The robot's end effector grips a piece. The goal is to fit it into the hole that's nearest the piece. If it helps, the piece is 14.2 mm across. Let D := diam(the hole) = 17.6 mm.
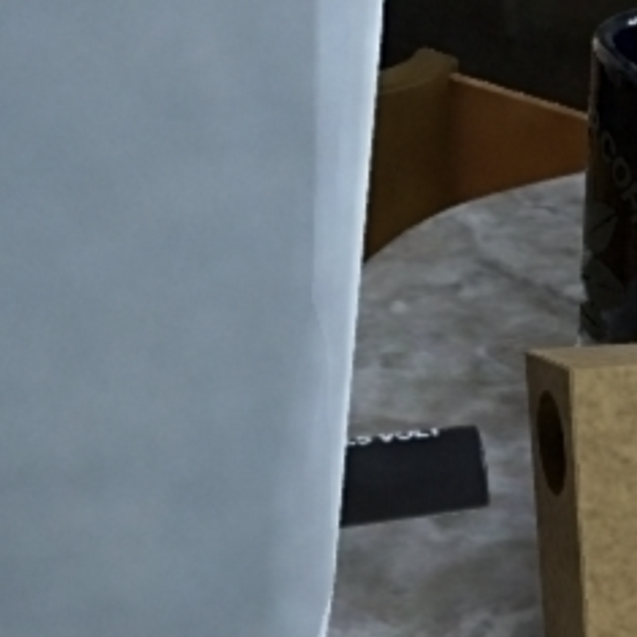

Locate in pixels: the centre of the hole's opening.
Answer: (551, 443)

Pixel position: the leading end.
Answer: (485, 465)

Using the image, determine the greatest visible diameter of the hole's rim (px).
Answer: 107 px

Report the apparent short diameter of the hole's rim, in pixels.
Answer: 25 px

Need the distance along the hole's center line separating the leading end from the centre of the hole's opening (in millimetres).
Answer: 9.9 mm

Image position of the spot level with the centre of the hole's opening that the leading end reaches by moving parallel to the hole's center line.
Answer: (545, 459)

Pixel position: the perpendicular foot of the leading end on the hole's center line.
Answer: (489, 449)

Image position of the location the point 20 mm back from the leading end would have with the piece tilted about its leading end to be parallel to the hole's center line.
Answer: (354, 478)

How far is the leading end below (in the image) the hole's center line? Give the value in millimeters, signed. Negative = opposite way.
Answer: 2.6

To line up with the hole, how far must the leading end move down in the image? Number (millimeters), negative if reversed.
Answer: -2.6

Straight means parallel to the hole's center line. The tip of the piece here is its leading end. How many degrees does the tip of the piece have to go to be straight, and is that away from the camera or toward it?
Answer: 7°, away from the camera

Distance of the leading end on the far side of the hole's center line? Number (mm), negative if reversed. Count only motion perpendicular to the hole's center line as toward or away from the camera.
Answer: 5.1

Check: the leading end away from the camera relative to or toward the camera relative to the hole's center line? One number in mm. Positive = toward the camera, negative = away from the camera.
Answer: -5.1
